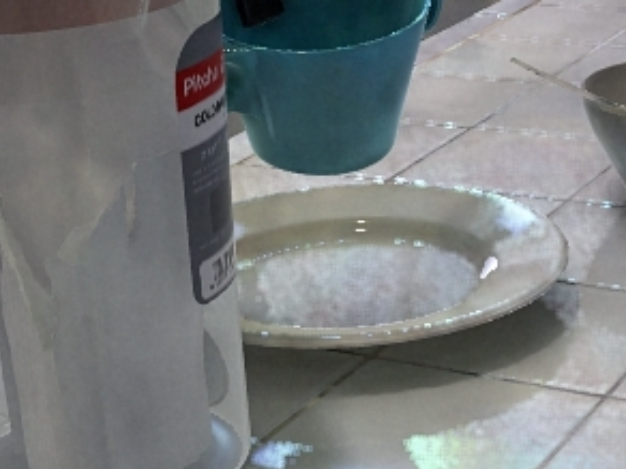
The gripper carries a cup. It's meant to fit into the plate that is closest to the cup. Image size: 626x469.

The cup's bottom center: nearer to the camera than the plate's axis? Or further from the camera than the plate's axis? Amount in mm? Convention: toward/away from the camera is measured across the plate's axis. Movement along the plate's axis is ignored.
Hard to tell from this view: somewhere between 17 mm nearer and 4 mm nearer. A closer look or another angle would help.
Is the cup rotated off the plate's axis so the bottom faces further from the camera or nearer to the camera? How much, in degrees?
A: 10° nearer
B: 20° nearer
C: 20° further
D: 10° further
D
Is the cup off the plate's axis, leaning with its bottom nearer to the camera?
No
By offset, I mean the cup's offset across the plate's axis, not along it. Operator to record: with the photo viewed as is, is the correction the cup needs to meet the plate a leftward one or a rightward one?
Rightward
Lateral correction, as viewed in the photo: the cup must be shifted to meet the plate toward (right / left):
Right
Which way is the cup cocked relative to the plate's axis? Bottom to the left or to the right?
Left
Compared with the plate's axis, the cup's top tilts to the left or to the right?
Right
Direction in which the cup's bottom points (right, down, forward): [0.02, 0.78, 0.63]
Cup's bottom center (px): (324, 143)
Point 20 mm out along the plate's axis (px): (344, 210)
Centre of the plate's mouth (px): (346, 251)
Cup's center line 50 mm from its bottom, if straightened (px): (316, 30)
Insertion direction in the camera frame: [0.06, 0.87, 0.49]
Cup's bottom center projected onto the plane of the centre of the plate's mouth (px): (333, 258)
